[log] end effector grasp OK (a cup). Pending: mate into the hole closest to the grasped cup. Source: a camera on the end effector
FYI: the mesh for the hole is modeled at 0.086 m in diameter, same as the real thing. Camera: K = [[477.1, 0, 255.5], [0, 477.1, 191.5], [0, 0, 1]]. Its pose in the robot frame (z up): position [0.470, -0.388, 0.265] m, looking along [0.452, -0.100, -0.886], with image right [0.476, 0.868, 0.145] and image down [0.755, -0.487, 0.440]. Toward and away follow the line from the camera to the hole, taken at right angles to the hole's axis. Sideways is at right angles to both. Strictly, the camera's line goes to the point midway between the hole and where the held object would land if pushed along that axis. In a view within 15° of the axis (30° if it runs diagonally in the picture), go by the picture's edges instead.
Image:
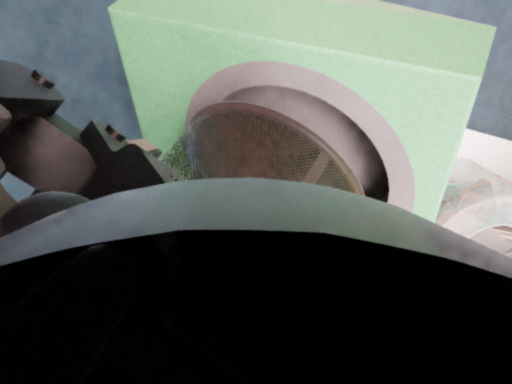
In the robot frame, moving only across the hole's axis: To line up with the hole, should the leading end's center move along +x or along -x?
+x
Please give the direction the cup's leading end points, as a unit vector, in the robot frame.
[-0.05, 0.72, -0.69]
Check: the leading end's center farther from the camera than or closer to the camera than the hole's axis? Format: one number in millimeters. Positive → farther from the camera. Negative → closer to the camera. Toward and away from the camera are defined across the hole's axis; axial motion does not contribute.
-3.7
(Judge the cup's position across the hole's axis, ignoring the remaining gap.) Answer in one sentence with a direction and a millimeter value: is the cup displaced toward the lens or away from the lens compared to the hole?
It is displaced 3.7 mm toward the lens.
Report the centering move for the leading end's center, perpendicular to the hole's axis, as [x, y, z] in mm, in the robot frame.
[5.2, -0.5, -0.4]
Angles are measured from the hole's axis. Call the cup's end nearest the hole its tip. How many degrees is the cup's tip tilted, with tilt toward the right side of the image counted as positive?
1.9°
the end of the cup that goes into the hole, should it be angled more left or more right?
left
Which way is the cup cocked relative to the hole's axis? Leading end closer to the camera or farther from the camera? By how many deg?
7.2° closer
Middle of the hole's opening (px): [289, 172]
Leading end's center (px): [272, 184]
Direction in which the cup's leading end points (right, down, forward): [0.50, -0.69, 0.52]
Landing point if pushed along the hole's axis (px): [285, 163]
